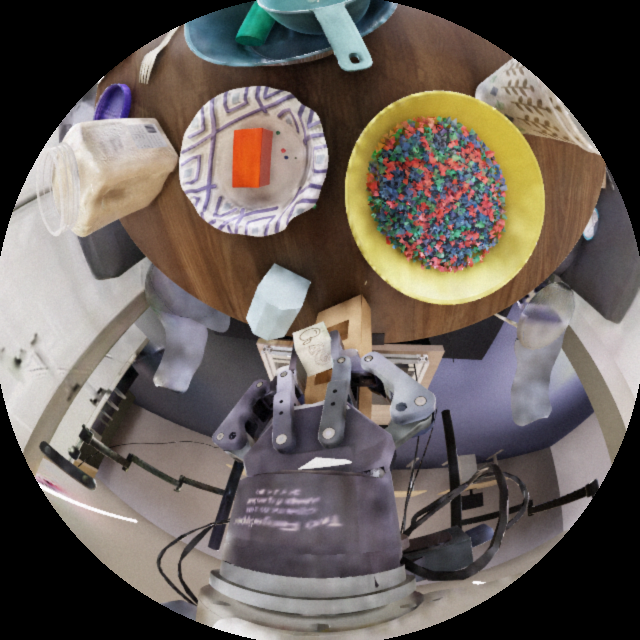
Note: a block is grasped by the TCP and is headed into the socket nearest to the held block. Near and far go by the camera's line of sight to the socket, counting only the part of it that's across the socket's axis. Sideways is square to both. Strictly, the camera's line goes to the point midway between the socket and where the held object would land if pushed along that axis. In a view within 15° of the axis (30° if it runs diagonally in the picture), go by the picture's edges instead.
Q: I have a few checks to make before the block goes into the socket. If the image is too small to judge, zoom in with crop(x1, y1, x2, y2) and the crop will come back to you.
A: crop(280, 300, 380, 400)
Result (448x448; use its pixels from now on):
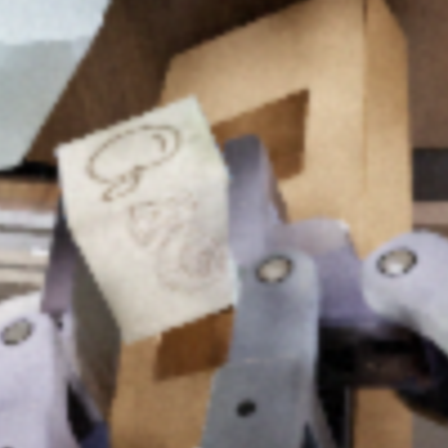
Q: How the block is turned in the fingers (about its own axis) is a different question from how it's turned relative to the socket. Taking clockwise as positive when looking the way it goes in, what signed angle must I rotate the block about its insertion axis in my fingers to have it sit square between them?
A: 11°
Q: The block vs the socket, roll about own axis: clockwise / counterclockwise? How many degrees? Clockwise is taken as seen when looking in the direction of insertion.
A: 23 degrees counterclockwise
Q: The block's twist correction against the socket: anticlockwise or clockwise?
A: The twist correction is clockwise.
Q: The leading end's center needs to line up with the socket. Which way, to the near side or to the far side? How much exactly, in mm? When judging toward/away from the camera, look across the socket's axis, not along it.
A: 1.9 mm to the near side
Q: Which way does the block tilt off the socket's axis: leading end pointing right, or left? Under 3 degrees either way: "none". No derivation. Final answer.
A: Left
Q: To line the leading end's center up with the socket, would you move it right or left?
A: Right
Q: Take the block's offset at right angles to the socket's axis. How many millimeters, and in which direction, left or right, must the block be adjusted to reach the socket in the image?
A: 1.5 mm, right
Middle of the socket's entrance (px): [224, 307]
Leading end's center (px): [185, 274]
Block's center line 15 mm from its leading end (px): [160, 217]
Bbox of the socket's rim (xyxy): [150, 230, 297, 384]
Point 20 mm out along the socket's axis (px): [171, 247]
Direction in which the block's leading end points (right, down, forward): [0.32, 0.83, 0.46]
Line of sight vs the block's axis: 53 degrees
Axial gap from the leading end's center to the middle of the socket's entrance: 11.7 mm
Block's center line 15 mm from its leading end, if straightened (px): [143, 227]
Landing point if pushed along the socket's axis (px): [215, 307]
